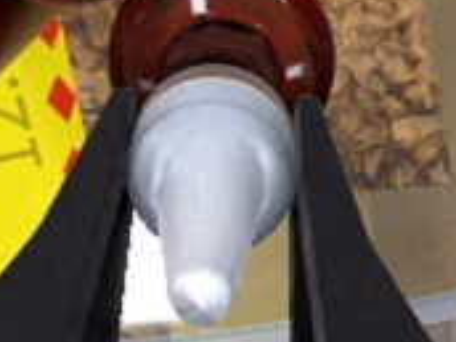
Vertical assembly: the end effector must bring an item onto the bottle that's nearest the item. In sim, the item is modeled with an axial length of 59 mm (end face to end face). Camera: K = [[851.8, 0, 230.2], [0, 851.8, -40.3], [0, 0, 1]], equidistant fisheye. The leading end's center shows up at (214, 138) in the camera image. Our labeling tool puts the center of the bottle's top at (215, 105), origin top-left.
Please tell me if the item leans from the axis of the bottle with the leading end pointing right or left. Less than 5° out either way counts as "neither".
neither
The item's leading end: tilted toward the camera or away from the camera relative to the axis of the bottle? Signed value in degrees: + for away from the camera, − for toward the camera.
-1
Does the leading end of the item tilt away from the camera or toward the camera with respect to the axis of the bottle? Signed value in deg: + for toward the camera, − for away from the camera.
1
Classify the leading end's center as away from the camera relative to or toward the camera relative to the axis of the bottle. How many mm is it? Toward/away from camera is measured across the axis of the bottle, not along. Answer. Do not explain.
5.3 mm away
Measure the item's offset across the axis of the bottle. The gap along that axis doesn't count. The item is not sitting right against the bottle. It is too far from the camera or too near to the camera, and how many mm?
Too far from the camera, by 5.3 mm.
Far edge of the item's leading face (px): (204, 209)
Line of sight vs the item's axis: 20°
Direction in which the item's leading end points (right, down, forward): [0.01, -0.13, 0.99]
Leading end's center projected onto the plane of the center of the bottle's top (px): (215, 133)
